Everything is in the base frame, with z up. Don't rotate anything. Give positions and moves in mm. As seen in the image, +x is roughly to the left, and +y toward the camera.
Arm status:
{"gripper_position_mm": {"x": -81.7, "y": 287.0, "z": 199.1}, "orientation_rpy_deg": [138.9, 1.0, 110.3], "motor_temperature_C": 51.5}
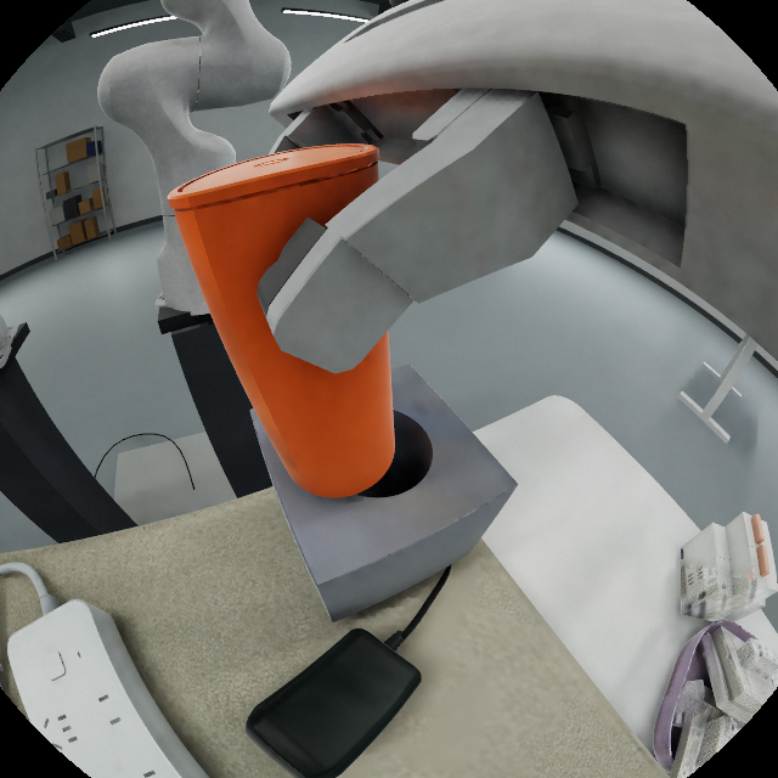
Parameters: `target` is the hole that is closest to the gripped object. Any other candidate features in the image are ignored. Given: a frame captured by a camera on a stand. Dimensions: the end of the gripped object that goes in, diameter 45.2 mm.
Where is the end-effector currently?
{"x": -81.7, "y": 287.0, "z": 199.1}

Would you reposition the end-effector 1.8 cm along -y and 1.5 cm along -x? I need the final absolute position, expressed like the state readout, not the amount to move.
{"x": -96.7, "y": 269.0, "z": 199.1}

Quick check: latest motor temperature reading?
51.5 C
